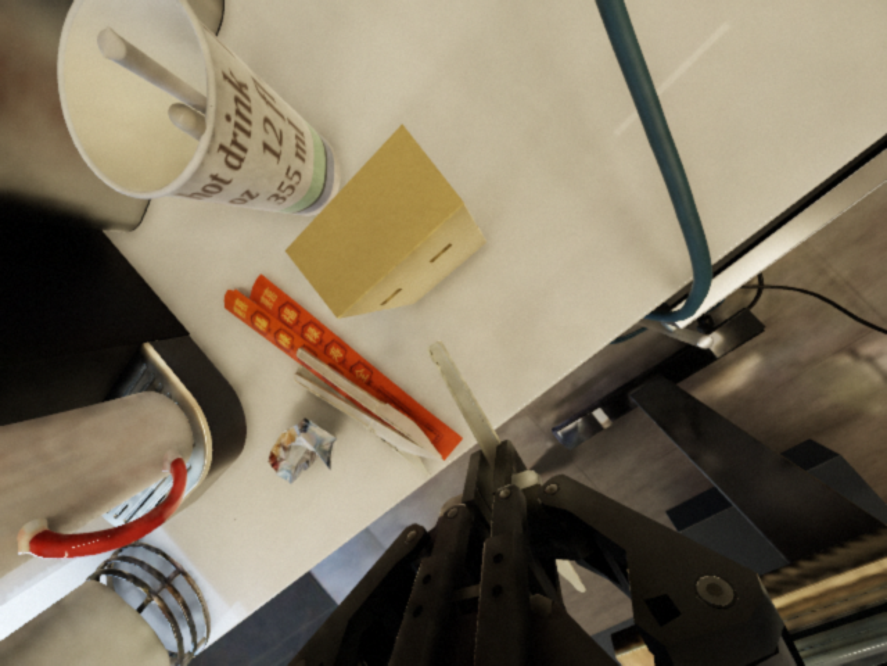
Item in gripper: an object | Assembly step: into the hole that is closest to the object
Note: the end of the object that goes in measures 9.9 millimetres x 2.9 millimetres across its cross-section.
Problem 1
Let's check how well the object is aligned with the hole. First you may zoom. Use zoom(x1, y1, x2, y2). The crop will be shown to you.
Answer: zoom(340, 240, 520, 420)
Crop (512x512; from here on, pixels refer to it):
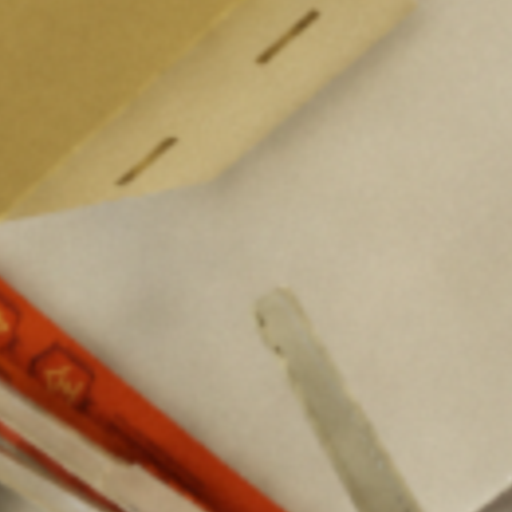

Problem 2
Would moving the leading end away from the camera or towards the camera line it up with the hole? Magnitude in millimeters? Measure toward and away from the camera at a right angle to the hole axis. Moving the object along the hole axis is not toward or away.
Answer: Hard to tell from this view: probably between 1 mm away and 16 mm away. A closer look or another angle would help.

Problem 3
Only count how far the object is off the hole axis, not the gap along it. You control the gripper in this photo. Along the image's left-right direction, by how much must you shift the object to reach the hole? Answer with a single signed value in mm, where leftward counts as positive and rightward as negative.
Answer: +2 mm

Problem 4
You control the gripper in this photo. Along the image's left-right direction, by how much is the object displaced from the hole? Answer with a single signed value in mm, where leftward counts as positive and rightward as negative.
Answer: -2 mm

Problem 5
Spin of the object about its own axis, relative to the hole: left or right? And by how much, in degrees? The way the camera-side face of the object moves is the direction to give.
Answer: Hard to tell from this view: somewhere between 20° left and 15° right. A closer look or another angle would help.

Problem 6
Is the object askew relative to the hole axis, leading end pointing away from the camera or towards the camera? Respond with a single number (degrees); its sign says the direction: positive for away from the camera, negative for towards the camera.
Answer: 0

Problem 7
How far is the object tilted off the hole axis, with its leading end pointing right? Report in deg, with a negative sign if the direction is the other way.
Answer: 8

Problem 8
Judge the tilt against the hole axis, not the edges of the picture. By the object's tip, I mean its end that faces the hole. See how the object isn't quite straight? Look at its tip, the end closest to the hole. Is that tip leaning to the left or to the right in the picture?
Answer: Right

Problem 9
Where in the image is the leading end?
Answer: (265, 294)

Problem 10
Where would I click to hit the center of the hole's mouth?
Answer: (147, 161)

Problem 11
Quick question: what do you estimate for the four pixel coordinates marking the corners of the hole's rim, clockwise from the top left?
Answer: (112, 185), (167, 137), (180, 137), (128, 183)

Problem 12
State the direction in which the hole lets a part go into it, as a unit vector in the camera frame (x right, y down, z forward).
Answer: [-0.61, -0.79, 0.01]

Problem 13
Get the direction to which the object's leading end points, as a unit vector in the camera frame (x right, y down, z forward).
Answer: [-0.50, -0.87, 0.01]

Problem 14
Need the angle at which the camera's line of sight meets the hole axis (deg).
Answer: 78°

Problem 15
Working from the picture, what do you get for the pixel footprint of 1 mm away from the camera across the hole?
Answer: 1.1

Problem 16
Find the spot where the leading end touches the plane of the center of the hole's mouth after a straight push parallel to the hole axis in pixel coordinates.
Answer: (153, 150)

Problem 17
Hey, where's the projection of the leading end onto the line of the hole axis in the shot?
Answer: (256, 301)

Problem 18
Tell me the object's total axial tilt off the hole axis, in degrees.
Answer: 8°
